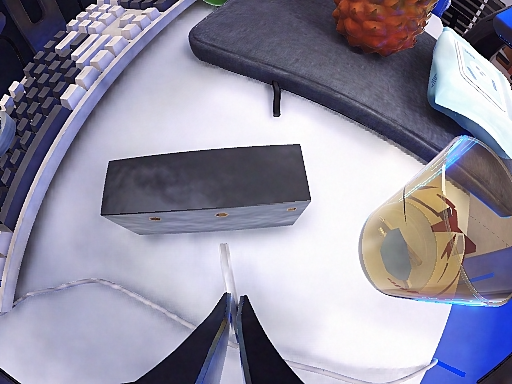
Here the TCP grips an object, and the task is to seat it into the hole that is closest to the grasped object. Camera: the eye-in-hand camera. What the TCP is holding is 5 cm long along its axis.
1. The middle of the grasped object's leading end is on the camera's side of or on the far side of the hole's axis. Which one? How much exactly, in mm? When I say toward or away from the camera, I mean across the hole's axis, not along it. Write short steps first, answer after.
Leading end at (223, 244), hole at (221, 214)
Gap along the axis ≈ 14.1 mm
Pushed straight in, it lands at (221, 218)
Its miss has a component of 3.3 px away from the camera
Scale that way ≈ 0.53 px/mm
Offset = 3.3 / 0.53 = 6.2 mm
Answer: 6.2 mm to the far side
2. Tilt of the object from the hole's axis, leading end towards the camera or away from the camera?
away
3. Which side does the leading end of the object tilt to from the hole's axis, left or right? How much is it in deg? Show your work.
Leading end at (223, 244)
30 mm back along its center line: (232, 302)
If it were straight, that would be at (227, 303)
The difference has a component of 5.2 px right
At about 2.07 px/mm, that's 5.2 / 2.07 = 2.5 mm
Its rear end leans asin(2.5 / 30) = 5° that way, so its leading end points left
Answer: 5° left
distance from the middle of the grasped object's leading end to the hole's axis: 6.3 mm
